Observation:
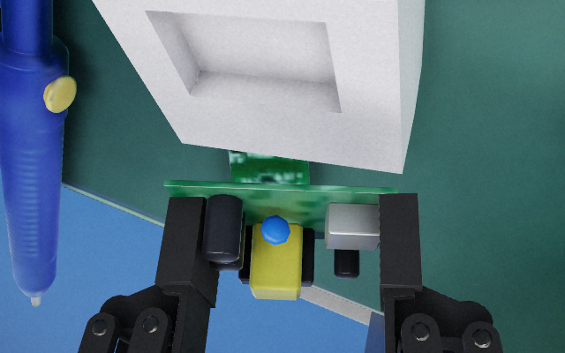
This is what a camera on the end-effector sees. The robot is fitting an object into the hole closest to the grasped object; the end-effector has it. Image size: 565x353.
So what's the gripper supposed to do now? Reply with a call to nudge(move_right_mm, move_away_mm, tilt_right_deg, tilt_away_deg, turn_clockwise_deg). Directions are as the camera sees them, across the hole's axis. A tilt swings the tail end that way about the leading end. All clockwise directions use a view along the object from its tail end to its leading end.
nudge(-20.0, 10.0, -13, -2, -11)
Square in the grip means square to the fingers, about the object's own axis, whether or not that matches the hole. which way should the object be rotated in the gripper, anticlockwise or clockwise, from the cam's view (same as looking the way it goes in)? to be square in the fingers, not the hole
anticlockwise
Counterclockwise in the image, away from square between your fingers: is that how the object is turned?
No
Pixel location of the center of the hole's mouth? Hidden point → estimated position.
(248, 64)
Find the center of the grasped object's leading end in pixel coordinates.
(282, 211)
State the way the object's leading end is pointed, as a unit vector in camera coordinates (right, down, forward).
[0.04, -0.93, 0.37]
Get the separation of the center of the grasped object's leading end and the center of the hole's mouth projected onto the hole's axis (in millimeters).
42.9 mm
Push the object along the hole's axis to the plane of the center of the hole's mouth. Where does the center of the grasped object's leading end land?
(324, 67)
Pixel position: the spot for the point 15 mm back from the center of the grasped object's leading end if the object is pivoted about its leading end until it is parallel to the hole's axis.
(264, 271)
